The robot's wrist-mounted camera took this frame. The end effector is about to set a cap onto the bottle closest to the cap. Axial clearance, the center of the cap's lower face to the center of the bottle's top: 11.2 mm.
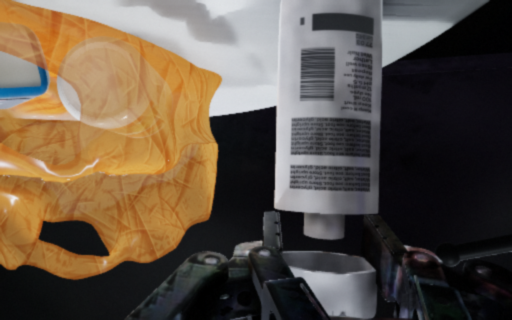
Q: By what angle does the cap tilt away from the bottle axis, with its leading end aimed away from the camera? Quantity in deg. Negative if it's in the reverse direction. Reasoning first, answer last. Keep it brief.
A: Leading end at (323, 260)
10 mm back along its center line: (322, 282)
If it were straight, that would be at (323, 283)
The difference has a component of 0.4 px farther from the camera
At about 0.7 px/mm, that's 0.4 / 0.7 = 0.6 mm
Its back end leans asin(0.6 / 10) = 3° that way, so its leading end points closer to the camera
So: -3
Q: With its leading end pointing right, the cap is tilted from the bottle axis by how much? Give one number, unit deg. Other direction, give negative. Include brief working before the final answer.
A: Leading end at (323, 260)
10 mm back along its center line: (322, 282)
If it were straight, that would be at (323, 283)
The difference has a component of 0.7 px left
At about 2.28 px/mm, that's 0.7 / 2.28 = 0.3 mm
Its back end leans asin(0.3 / 10) = 2° that way, so its leading end points right
So: 2
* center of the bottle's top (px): (323, 235)
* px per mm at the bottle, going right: 2.3
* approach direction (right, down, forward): [0.03, -1.00, 0.03]
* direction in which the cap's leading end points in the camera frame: [0.05, -1.00, -0.03]
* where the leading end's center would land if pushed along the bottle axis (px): (324, 235)
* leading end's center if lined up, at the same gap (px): (323, 260)
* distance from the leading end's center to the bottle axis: 0.7 mm
